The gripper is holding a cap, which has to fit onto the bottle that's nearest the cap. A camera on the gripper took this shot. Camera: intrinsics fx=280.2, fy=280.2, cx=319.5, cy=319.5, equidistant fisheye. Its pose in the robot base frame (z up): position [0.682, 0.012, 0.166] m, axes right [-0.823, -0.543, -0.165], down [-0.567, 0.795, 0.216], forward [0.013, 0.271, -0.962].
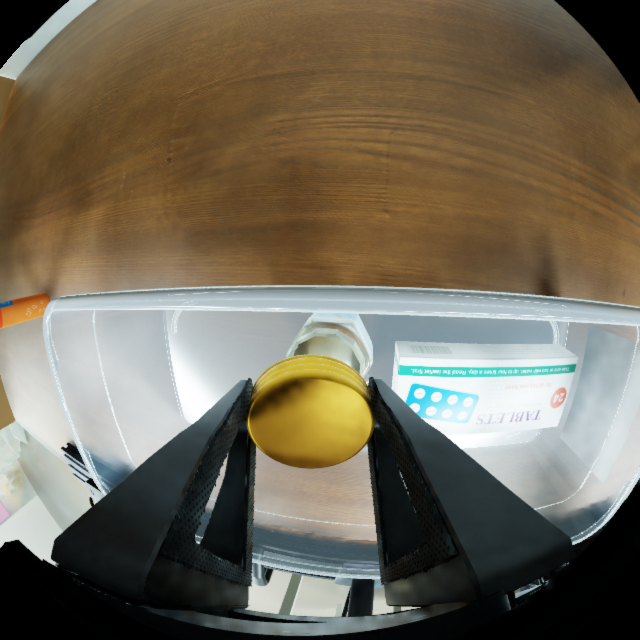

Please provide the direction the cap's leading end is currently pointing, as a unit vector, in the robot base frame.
[0.23, -0.01, -0.97]
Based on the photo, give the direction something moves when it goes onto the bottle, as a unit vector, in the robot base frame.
[0.00, 0.00, -1.00]
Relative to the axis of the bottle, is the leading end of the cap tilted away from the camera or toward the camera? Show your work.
Leading end at (310,407)
10 mm back along its center line: (310,426)
If it were straight, that would be at (304,423)
The difference has a component of 1.7 px away from the camera
At about 2.57 px/mm, that's 1.7 / 2.57 = 0.7 mm
Its tail end leans asin(0.7 / 10) = 4° that way, so its leading end points toward the camera
So: toward
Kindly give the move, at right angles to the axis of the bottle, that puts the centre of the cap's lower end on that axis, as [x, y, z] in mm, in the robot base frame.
[0.2, 0.4, 0.0]
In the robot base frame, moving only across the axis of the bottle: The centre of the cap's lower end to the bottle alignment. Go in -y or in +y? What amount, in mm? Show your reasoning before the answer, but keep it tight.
Move right ≈ -0.3 mm, along [-0.97, -0.25, 0.00]
Move away from the camera ≈ 0.3 mm, along [-0.25, 0.97, 0.00]
y: -0.3 × -0.25 + 0.3 × 0.97 = 0.4 mm
So: 0.4 mm +y
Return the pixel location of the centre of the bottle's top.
(324,370)
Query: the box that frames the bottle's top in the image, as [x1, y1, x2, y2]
[286, 332, 363, 404]
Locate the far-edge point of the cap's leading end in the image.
(294,446)
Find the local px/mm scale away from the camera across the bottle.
2.0
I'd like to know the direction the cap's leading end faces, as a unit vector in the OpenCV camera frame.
[-0.03, -0.35, 0.94]
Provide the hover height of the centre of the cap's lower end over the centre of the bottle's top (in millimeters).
32.8
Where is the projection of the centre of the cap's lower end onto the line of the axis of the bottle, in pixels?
(309,407)
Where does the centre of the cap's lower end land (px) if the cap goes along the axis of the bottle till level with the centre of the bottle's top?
(325,370)
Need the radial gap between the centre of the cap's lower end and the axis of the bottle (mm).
0.4
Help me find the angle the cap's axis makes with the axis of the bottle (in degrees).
13
